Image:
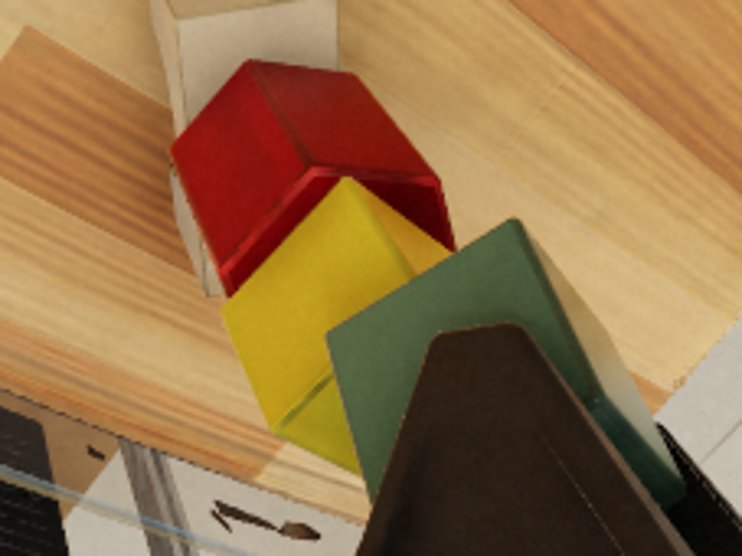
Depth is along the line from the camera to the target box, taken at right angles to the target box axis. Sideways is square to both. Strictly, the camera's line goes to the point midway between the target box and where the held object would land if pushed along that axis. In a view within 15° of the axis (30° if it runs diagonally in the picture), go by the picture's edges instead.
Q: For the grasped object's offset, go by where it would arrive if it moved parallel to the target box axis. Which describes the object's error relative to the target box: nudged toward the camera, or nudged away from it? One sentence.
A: It's nudged toward the camera.

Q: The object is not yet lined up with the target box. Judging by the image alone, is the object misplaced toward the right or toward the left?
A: Toward the right

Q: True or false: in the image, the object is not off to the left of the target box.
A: True

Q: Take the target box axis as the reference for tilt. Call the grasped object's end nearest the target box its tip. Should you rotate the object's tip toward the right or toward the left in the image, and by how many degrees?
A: Toward the left, 10°

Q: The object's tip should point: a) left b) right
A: a

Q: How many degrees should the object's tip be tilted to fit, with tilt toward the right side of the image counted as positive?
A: -10°

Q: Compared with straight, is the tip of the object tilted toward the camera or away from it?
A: The tip is tilted 4° toward the camera.

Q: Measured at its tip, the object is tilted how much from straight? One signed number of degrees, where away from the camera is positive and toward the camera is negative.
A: -4°

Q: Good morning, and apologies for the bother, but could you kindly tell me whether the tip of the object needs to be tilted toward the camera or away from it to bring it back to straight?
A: Away

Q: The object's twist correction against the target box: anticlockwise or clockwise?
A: The twist correction is anticlockwise.

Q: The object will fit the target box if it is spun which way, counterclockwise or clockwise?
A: counterclockwise

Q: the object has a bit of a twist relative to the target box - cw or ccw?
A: cw
